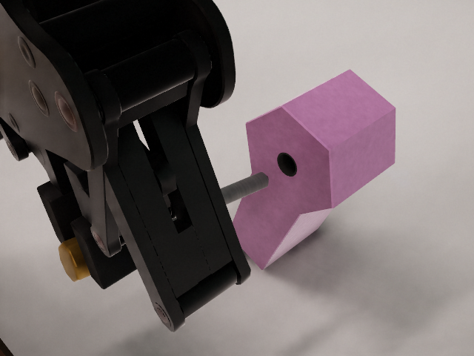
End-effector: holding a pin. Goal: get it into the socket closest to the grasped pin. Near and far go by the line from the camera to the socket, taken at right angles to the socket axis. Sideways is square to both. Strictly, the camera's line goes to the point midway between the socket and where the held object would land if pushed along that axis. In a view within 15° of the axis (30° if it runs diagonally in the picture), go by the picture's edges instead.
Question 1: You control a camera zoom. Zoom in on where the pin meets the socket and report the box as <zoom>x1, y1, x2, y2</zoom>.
<zoom>190, 100, 310, 220</zoom>
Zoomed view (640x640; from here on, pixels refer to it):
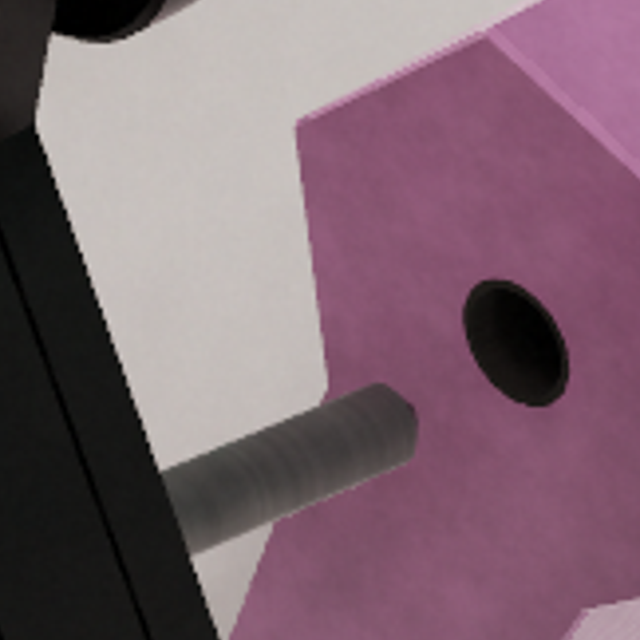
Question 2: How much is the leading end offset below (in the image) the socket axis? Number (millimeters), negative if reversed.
0.2
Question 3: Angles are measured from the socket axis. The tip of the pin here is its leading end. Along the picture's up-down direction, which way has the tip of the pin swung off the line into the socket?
Downward
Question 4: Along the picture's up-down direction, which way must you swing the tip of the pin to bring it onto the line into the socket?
Upward
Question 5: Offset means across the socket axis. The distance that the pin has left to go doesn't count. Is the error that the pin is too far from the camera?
Yes
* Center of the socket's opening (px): (515, 343)
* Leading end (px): (405, 416)
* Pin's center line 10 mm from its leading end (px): (271, 473)
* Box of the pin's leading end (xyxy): [376, 374, 435, 457]
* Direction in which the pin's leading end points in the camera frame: [0.77, -0.32, 0.55]
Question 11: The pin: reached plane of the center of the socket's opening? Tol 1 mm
No
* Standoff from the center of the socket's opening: 8.3 mm
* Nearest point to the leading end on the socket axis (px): (418, 403)
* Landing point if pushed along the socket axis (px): (501, 356)
